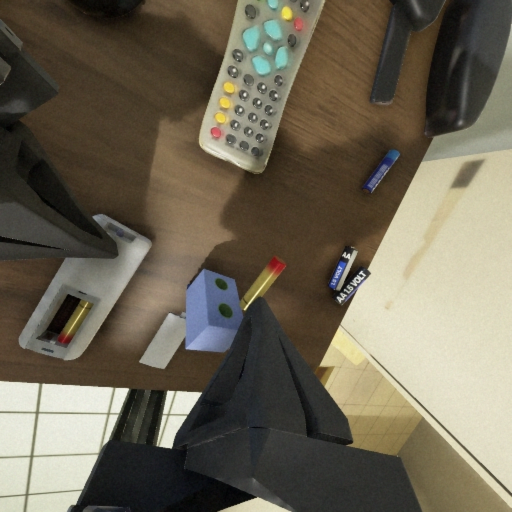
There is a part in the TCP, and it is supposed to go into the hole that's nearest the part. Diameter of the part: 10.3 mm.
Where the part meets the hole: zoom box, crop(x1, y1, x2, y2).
crop(190, 250, 290, 350)
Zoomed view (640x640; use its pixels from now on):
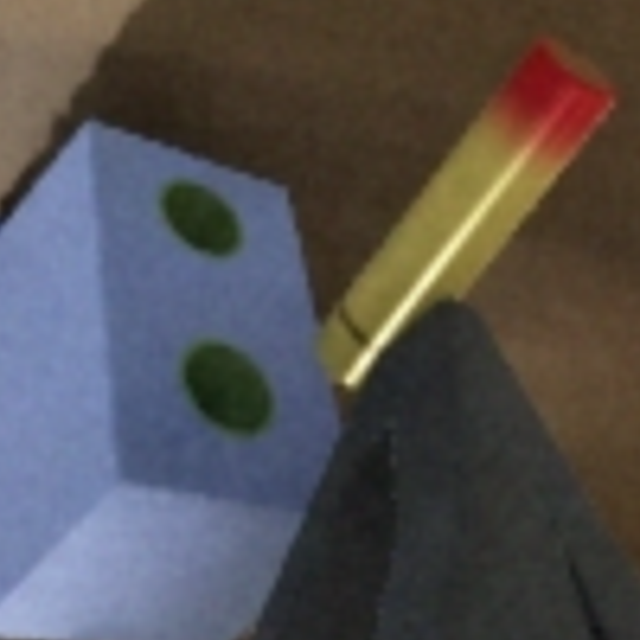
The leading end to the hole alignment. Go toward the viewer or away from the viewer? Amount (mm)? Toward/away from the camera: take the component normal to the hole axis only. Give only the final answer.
3.6 mm toward
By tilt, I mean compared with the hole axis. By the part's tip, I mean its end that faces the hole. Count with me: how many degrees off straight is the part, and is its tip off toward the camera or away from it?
6 degrees, toward the camera.
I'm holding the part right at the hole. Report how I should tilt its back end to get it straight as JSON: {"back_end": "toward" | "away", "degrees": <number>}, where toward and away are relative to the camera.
{"back_end": "toward", "degrees": 6}
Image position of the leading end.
[346, 368]
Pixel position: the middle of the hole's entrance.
[228, 387]
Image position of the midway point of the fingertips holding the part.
[424, 328]
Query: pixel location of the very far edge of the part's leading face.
[362, 352]
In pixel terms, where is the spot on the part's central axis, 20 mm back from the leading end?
[446, 238]
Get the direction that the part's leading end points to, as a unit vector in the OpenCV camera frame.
[-0.56, 0.78, 0.27]
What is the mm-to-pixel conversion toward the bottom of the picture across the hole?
8.7
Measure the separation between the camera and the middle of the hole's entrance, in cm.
15.2 cm
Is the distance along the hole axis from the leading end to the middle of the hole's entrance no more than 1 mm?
No
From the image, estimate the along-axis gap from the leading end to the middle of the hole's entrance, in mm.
11.2
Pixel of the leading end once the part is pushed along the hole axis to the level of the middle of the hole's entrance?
[289, 423]
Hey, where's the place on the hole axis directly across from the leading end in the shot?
[284, 330]
